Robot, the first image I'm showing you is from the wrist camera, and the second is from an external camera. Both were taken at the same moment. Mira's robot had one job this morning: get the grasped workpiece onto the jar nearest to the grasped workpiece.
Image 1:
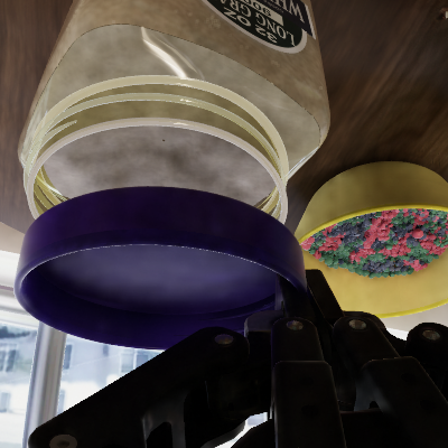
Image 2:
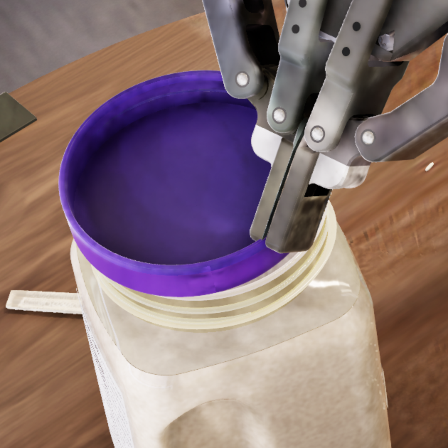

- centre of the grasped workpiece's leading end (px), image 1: (163, 262)
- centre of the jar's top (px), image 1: (155, 214)
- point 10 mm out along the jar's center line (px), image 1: (152, 239)
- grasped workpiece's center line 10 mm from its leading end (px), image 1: (162, 290)
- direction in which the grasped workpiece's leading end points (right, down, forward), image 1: [0.00, -0.92, 0.40]
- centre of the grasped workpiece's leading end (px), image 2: (194, 197)
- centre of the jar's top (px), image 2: (206, 207)
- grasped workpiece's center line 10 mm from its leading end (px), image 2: (189, 178)
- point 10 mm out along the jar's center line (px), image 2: (203, 188)
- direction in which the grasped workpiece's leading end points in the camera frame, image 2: [0.16, 0.67, 0.72]
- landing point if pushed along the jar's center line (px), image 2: (199, 224)
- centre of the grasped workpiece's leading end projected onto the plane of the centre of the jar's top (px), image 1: (166, 228)
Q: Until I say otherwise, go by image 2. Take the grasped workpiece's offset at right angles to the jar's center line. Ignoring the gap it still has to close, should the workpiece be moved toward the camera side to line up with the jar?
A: No
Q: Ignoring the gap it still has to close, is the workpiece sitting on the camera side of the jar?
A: Yes
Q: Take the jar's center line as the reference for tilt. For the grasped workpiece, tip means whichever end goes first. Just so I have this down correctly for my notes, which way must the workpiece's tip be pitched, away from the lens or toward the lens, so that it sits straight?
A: Toward
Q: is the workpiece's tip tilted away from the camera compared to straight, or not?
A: yes
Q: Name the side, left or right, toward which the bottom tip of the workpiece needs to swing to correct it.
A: left
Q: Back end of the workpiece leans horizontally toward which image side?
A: Left
